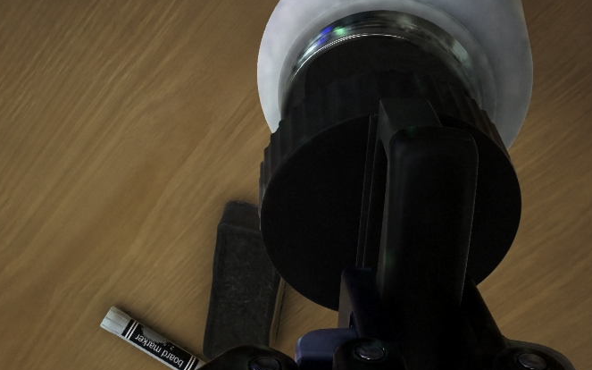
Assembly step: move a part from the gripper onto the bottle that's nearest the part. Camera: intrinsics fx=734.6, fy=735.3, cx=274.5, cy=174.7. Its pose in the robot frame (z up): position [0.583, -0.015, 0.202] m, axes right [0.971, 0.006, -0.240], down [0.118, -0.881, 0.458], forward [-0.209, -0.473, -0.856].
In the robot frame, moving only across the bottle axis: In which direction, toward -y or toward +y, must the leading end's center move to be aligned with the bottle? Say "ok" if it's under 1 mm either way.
+y
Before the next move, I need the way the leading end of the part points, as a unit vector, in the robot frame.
[-0.24, 0.09, -0.97]
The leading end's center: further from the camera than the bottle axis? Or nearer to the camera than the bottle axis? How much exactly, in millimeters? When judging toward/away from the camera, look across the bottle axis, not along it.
further, 10.0 mm
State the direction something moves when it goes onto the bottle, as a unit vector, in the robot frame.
[0.00, 0.00, -1.00]
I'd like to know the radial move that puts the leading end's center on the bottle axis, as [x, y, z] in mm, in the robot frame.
[-3.3, 10.7, 0.0]
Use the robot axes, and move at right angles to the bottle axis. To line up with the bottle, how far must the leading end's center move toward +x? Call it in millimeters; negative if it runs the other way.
-3.3
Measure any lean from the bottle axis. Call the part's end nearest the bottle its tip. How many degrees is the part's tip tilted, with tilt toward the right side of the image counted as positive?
-14°
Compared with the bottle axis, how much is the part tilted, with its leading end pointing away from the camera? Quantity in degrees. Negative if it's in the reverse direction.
-3
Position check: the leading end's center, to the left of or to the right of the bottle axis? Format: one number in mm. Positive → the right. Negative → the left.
5.0
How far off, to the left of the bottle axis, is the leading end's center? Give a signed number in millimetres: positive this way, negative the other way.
-5.0
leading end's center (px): (380, 178)
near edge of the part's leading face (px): (413, 69)
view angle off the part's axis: 35°
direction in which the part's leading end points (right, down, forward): [0.00, -0.55, 0.83]
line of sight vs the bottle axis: 25°
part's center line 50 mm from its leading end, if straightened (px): (354, 281)
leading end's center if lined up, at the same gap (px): (371, 143)
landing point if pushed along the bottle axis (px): (384, 162)
